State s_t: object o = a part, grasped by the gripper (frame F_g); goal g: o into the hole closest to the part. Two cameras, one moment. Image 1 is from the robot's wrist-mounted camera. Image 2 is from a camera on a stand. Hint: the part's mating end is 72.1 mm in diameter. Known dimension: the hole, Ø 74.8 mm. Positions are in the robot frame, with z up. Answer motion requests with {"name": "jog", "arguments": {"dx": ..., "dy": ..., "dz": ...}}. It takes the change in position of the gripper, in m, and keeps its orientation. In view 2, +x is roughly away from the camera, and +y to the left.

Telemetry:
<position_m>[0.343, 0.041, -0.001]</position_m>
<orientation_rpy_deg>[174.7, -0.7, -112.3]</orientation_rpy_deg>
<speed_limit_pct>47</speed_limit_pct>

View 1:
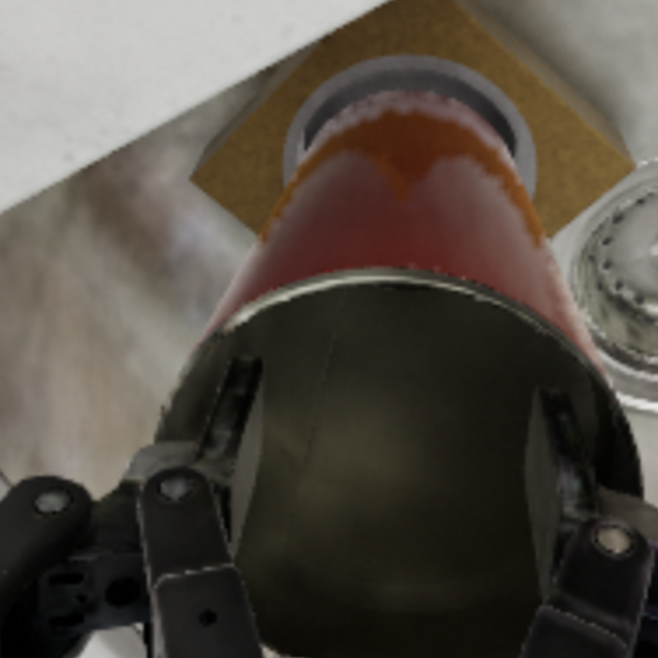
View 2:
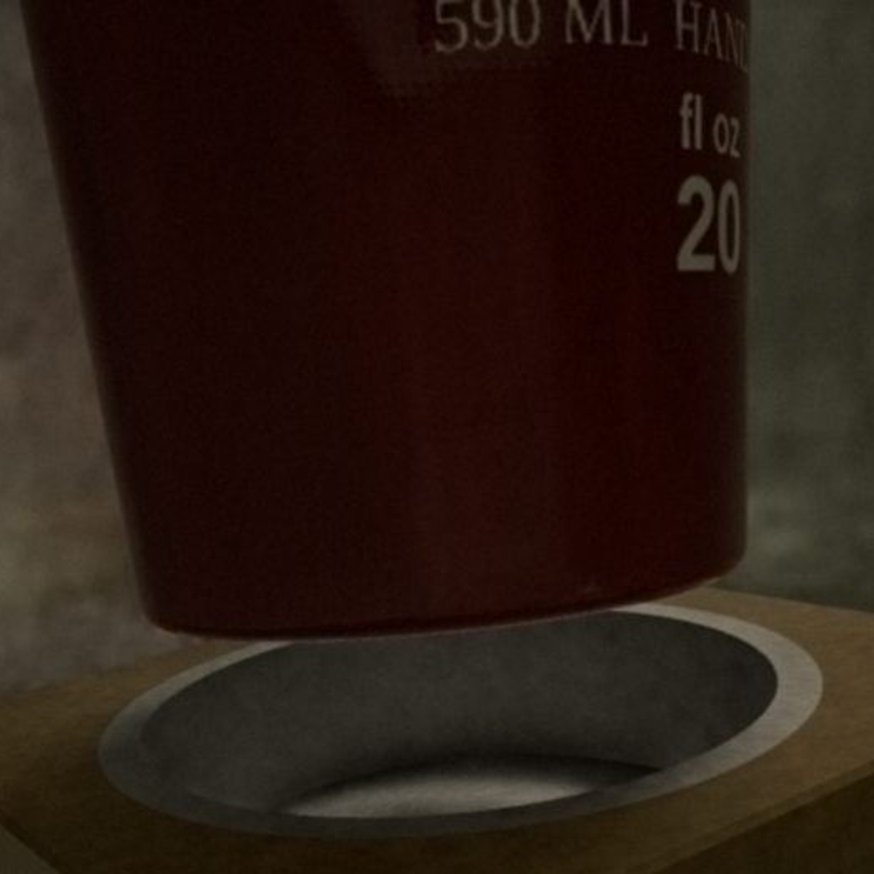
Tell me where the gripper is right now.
[0.343, 0.041, -0.001]
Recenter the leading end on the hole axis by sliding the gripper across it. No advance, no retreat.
{"name": "jog", "arguments": {"dx": 0.000, "dy": 0.000, "dz": 0.000}}
